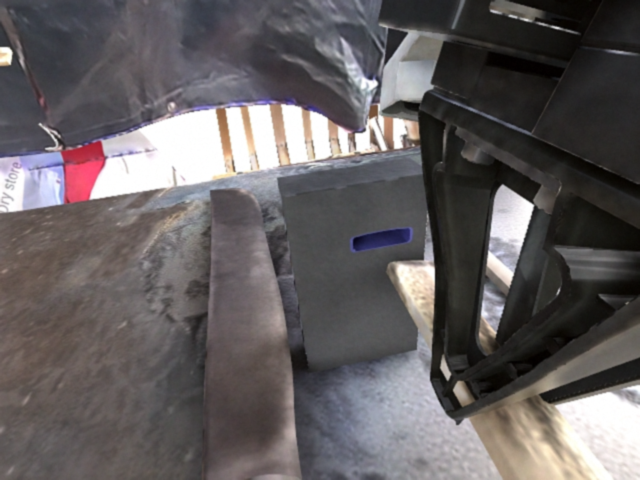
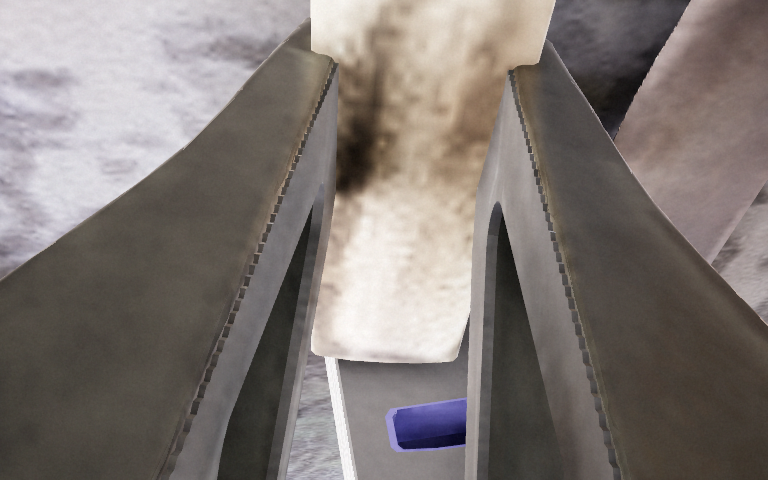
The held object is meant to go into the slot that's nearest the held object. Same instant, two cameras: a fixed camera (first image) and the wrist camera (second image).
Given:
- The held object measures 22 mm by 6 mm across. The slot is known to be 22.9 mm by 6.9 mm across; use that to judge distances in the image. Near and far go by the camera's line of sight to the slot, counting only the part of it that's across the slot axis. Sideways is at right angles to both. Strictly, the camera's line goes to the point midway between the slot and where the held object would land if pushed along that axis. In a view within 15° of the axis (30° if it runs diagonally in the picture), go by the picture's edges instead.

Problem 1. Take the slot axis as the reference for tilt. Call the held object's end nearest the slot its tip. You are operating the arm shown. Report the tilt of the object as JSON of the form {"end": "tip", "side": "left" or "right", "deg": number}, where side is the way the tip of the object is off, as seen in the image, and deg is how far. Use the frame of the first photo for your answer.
{"end": "tip", "side": "right", "deg": 2}
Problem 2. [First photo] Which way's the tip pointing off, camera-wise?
Toward the camera.
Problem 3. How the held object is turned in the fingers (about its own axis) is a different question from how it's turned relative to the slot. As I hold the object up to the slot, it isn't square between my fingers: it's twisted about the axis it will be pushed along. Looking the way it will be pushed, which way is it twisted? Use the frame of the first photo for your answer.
Counterclockwise
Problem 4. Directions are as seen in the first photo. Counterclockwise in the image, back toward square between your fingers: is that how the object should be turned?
No
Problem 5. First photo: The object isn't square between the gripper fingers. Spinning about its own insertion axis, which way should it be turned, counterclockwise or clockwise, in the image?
clockwise
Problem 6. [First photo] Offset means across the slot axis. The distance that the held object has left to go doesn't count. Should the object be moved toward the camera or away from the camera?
toward the camera
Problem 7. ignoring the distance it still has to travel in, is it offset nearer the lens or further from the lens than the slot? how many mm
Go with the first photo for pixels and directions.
further from the lens, 16.2 mm
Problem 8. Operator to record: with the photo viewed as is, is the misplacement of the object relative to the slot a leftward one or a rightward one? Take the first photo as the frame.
Rightward
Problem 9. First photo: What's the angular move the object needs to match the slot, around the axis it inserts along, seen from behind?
12 degrees counterclockwise
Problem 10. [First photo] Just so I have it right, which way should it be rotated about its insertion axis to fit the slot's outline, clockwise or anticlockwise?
Anticlockwise
